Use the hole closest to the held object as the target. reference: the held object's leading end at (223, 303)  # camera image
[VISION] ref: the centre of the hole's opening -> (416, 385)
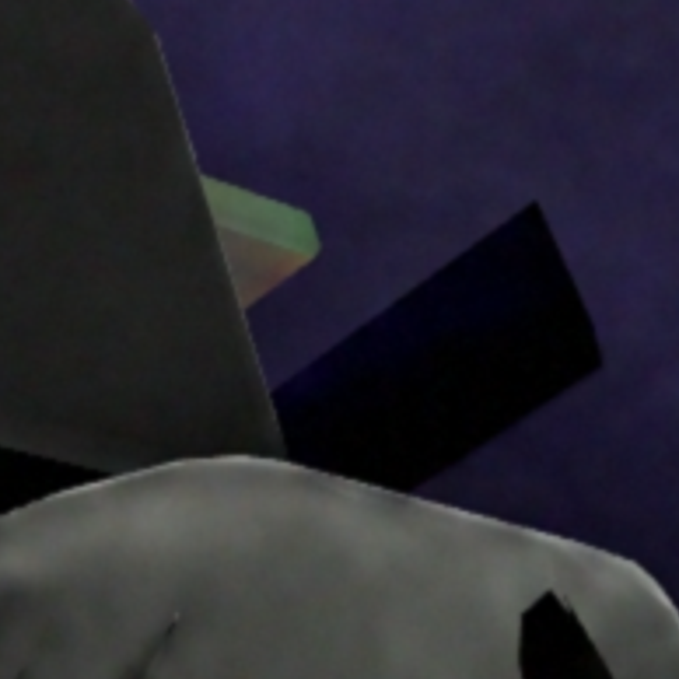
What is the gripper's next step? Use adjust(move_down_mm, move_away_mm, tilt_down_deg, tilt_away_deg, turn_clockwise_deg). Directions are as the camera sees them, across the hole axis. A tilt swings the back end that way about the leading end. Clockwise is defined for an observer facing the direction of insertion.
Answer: adjust(0.8, -6.1, 0, -1, -1)
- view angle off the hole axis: 38.8 degrees
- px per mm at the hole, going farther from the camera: 20.8
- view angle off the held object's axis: 44.4 degrees
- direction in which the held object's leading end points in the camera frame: [0.74, 0.22, 0.63]
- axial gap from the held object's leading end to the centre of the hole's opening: 5 mm
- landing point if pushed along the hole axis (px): (306, 330)
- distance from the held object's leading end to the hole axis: 6 mm
